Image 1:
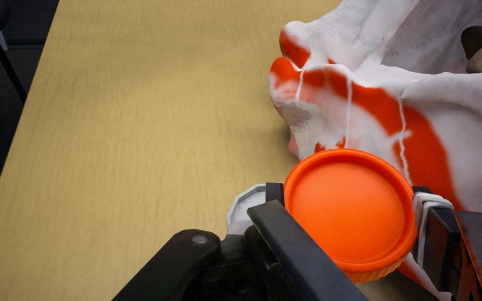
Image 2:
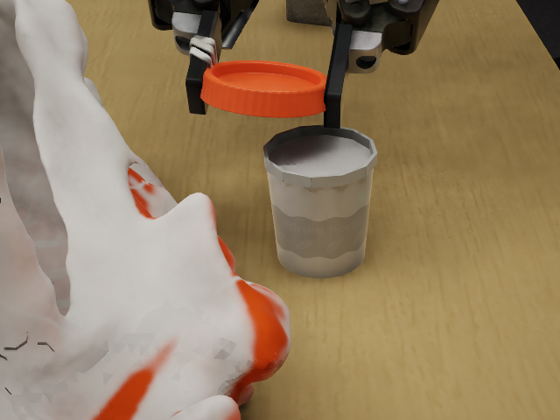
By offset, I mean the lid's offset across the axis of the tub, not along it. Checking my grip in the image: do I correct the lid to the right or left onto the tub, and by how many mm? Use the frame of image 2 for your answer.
Right, 21.1 mm

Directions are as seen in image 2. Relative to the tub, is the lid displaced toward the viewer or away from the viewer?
Away from the viewer

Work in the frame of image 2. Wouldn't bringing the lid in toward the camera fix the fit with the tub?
Yes

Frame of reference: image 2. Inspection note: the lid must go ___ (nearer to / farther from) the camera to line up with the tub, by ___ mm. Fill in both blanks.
Nearer to, 10.7 mm

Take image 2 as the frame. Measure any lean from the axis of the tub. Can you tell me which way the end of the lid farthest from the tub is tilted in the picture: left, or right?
Right

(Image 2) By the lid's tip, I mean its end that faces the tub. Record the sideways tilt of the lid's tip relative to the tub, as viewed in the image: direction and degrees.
Left, 6°

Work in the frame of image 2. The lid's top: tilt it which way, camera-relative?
Toward the camera.

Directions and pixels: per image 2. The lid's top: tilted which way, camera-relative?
Away from the camera.

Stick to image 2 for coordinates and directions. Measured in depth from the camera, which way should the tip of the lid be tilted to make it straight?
Away from the camera
